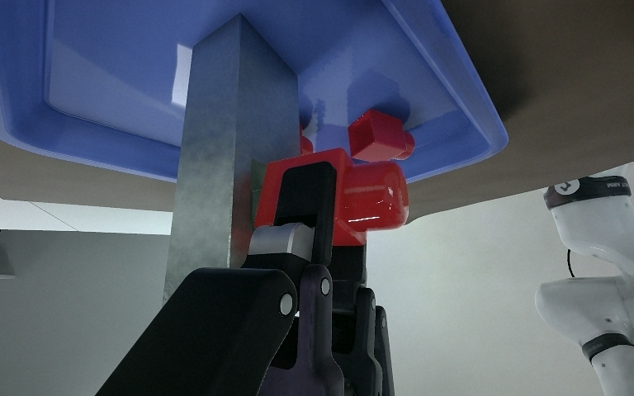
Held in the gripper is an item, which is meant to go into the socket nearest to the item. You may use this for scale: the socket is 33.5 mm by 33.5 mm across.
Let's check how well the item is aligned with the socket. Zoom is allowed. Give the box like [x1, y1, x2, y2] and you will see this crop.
[180, 50, 440, 310]
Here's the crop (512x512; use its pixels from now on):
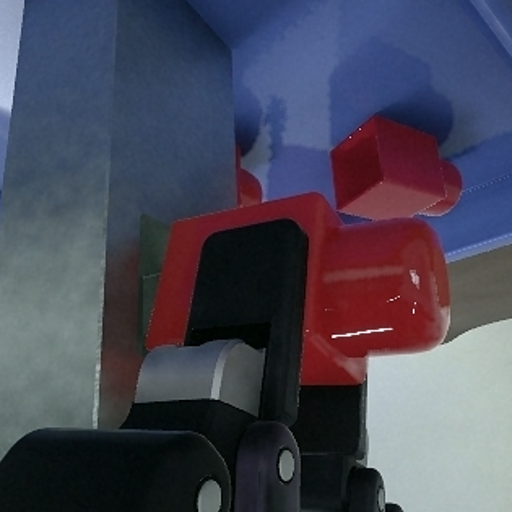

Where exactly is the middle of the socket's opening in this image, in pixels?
(186, 297)

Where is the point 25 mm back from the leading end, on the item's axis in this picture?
(292, 297)

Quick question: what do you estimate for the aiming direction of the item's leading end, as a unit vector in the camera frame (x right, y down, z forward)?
[-0.87, 0.10, 0.48]

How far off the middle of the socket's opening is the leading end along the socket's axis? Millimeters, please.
3.5 mm

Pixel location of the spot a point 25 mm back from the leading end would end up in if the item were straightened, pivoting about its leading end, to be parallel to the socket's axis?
(291, 287)

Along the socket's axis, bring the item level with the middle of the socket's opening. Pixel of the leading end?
(189, 309)

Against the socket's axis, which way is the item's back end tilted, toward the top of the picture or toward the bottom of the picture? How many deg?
5° down

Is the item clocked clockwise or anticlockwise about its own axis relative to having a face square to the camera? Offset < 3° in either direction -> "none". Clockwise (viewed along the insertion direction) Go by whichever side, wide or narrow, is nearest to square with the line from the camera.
Clockwise

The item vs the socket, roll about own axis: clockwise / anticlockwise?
Clockwise

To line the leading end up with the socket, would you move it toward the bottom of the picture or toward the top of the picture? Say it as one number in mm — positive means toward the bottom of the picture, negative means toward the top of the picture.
-3.2

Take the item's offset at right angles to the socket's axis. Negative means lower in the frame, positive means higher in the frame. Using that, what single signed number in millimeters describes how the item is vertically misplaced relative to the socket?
-3.2 mm
